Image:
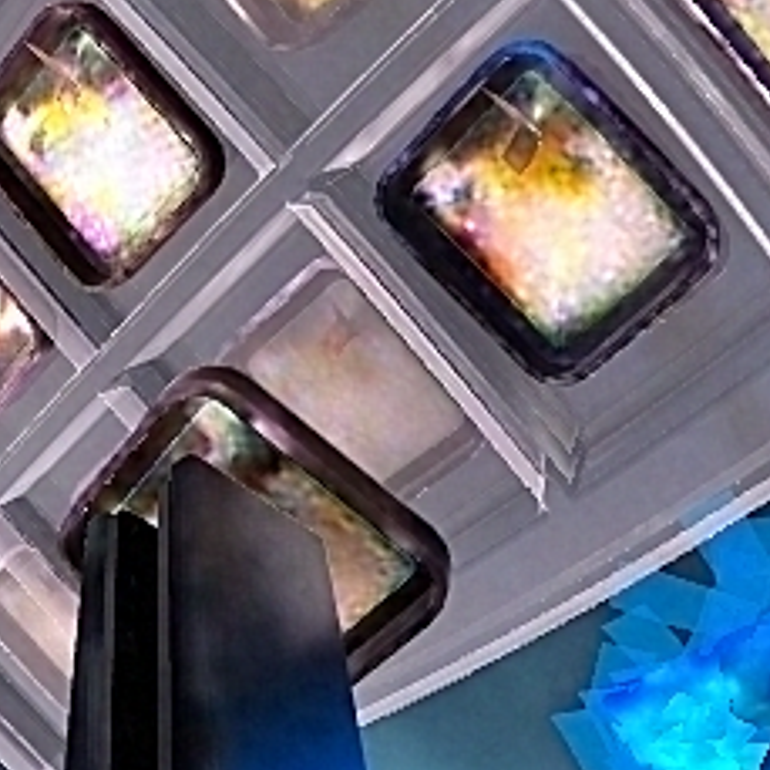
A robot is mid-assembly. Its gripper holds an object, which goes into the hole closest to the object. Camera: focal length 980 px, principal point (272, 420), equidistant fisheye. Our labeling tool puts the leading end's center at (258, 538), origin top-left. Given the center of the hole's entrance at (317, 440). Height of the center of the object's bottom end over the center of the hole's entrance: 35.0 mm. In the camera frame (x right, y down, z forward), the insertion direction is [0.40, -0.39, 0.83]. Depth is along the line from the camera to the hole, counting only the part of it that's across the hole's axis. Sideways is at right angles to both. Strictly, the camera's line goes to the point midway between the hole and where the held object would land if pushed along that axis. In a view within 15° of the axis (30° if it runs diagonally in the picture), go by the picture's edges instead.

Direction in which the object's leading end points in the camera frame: [0.24, -0.42, 0.87]
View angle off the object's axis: 36 degrees
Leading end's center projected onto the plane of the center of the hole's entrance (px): (343, 437)
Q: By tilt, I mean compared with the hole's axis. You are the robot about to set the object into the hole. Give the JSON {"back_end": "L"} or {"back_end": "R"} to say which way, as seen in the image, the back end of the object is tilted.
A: {"back_end": "R"}
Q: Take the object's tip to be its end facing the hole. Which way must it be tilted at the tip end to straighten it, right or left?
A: right
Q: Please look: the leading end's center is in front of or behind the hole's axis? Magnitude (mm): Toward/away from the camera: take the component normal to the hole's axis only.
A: In front, 4.0 mm
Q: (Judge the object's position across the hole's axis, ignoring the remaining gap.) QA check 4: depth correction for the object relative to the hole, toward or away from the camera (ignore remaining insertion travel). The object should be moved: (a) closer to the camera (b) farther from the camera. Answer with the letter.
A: b
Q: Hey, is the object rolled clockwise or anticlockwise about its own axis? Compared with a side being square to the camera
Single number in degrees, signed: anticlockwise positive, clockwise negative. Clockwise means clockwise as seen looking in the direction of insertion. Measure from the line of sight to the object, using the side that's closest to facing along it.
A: -16
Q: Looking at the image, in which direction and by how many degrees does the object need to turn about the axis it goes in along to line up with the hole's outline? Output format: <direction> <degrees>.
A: clockwise 7
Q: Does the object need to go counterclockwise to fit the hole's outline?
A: No
